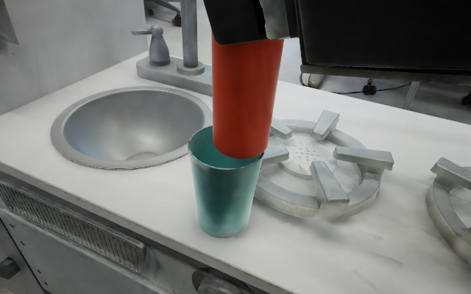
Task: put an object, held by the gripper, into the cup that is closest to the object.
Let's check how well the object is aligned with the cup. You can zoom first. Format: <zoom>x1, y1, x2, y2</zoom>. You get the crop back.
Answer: <zoom>130, 20, 350, 240</zoom>
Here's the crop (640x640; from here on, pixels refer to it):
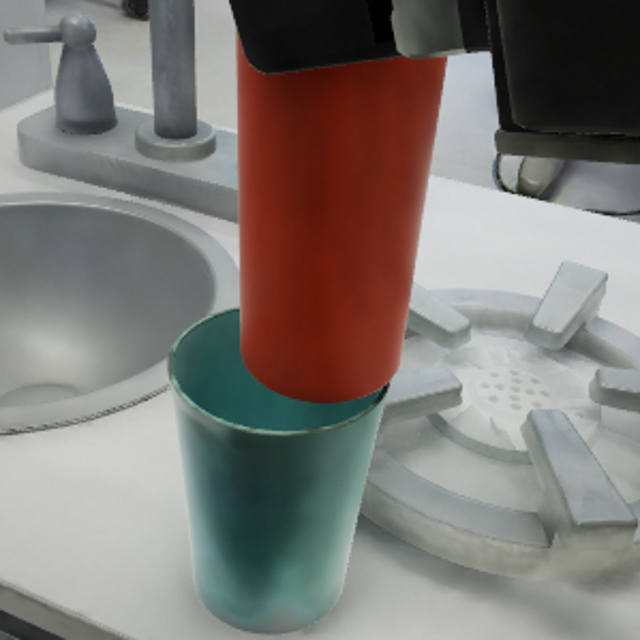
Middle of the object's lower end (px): (320, 351)
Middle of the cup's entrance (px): (280, 361)
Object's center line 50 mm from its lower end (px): (336, 131)
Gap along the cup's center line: 2 mm
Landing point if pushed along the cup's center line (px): (320, 359)
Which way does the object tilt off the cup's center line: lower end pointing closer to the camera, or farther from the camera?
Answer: Farther
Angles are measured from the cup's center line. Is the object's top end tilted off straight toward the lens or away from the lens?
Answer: Toward the lens, 4 degrees.
